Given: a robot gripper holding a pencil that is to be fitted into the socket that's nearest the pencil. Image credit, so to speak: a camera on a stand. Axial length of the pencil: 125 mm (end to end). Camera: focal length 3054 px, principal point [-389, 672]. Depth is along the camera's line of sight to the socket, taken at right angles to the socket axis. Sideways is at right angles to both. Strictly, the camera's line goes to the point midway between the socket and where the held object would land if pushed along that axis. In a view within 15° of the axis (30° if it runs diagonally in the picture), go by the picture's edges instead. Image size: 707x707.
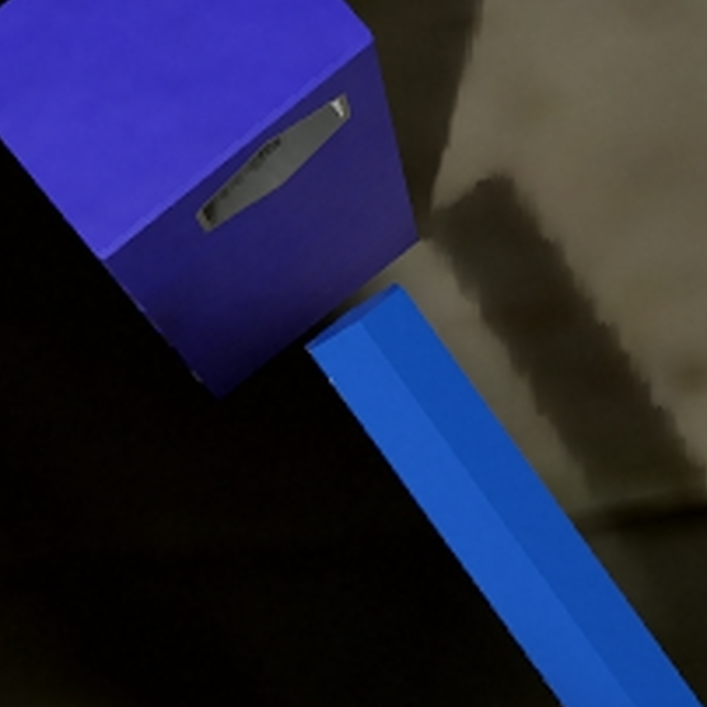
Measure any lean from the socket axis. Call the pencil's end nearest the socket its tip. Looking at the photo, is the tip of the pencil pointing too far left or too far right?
It's pointing too far right.

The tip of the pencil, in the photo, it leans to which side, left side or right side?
right

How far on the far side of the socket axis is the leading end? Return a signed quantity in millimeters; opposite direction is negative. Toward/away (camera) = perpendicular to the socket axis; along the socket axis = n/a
-4.5

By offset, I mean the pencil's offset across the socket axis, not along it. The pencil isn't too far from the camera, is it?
No, it isn't.

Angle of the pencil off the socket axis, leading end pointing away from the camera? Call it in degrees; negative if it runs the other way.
-15

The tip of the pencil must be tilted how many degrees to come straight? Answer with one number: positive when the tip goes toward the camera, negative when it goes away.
-15°

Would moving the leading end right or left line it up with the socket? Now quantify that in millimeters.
Right, 2.7 mm
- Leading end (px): [352, 316]
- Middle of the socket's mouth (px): [273, 164]
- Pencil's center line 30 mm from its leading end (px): [580, 634]
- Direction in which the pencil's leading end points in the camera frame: [-0.59, -0.80, -0.06]

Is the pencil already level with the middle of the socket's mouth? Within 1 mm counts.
No
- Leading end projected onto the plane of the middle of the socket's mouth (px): [237, 178]
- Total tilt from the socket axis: 16°
